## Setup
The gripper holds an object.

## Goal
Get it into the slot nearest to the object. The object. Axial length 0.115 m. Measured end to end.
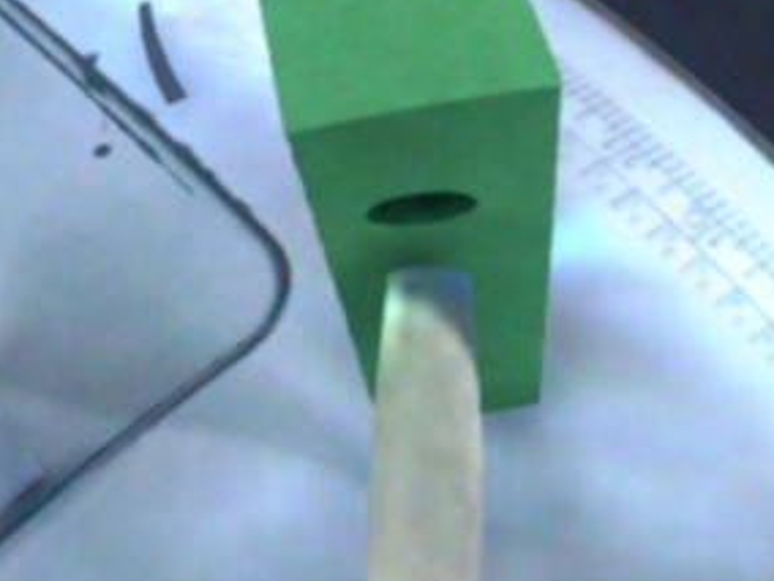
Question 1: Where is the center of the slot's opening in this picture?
[421, 208]
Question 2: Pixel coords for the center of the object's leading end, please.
[429, 276]
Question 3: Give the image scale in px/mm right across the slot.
8.4
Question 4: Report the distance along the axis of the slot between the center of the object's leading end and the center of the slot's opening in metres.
0.005 m
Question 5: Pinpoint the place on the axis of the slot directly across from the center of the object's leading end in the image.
[430, 243]
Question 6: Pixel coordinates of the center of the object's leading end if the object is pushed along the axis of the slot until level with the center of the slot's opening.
[420, 242]
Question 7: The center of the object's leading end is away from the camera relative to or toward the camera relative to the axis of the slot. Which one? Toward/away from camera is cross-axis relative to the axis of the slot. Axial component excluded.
away
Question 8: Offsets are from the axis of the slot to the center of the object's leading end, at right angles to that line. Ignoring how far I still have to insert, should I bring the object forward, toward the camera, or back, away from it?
I should bring it forward.
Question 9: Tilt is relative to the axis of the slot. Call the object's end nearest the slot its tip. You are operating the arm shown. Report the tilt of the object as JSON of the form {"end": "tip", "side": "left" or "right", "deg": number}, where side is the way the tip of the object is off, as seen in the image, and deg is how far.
{"end": "tip", "side": "right", "deg": 12}
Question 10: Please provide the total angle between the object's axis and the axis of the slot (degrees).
12°
